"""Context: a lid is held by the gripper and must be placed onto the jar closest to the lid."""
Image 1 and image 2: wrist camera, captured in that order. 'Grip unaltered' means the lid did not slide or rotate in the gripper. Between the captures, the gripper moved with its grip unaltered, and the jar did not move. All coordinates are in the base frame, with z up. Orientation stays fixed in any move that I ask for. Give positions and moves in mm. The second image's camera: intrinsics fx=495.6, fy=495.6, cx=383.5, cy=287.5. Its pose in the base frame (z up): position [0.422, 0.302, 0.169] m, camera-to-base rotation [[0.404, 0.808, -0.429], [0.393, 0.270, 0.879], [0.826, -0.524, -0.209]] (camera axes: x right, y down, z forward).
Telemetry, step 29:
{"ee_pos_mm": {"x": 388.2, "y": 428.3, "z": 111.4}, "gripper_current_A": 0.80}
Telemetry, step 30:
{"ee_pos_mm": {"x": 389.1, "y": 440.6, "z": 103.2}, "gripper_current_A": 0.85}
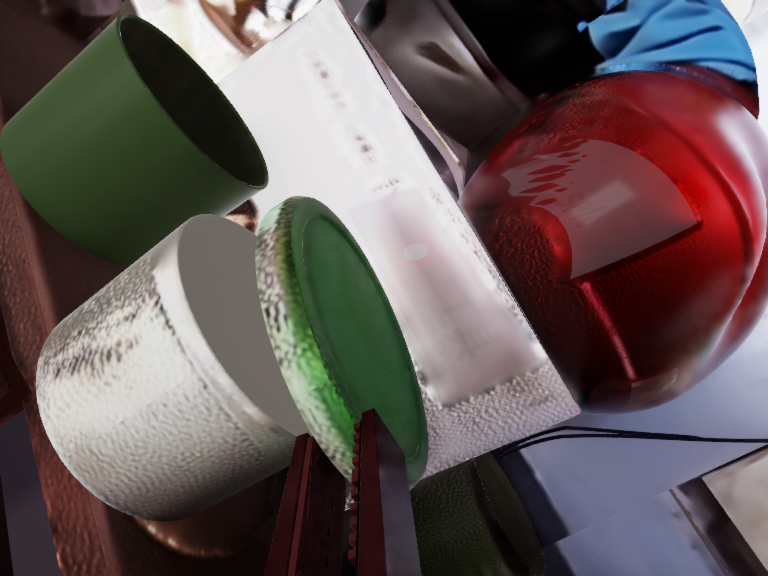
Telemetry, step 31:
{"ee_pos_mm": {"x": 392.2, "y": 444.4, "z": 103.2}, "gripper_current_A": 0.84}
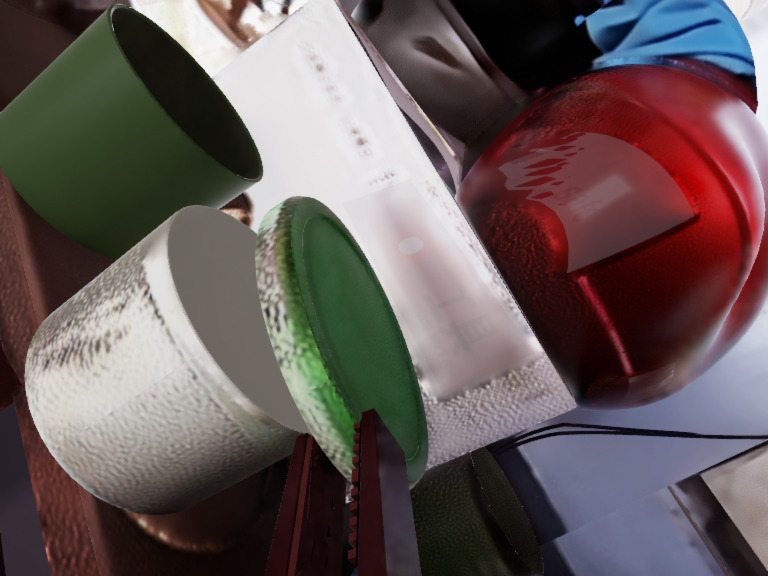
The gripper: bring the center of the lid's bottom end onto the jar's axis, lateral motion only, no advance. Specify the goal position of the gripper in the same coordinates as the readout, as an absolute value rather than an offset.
{"x": 365.5, "y": 439.8, "z": 103.2}
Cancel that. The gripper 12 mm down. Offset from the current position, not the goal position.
{"x": 0.0, "y": 0.0, "z": -12.0}
